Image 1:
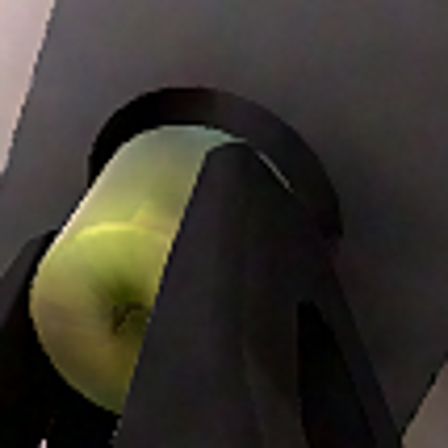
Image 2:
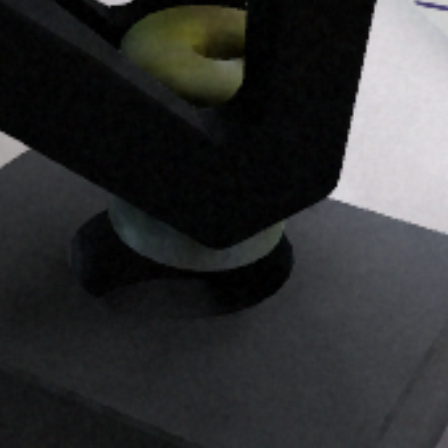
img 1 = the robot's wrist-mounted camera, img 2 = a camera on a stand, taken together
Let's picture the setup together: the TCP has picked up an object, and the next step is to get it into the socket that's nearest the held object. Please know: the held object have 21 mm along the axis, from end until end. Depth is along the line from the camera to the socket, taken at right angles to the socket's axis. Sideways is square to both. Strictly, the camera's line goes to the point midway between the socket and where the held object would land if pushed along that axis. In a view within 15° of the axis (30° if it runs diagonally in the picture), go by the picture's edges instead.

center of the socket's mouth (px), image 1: (212, 204)
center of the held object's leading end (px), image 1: (198, 219)
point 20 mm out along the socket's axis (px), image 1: (141, 315)
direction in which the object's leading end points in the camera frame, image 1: [0.31, -0.44, 0.84]
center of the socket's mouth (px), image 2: (181, 251)
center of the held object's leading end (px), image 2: (196, 214)
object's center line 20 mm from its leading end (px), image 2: (222, 54)
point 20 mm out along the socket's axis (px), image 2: (189, 92)
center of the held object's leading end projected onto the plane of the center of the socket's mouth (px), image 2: (194, 255)
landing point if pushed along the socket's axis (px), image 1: (216, 191)
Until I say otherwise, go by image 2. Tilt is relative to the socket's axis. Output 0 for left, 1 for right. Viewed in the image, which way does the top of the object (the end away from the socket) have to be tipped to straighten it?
0
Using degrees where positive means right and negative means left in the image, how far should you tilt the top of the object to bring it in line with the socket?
-4.6°
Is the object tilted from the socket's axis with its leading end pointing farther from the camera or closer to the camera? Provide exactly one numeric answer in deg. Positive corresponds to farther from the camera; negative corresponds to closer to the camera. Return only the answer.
4.6
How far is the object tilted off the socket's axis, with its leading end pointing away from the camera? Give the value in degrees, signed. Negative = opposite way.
4.6
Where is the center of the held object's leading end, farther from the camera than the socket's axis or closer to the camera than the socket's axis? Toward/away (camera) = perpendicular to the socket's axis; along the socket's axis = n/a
closer
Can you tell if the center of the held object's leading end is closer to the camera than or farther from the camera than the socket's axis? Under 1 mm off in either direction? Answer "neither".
neither
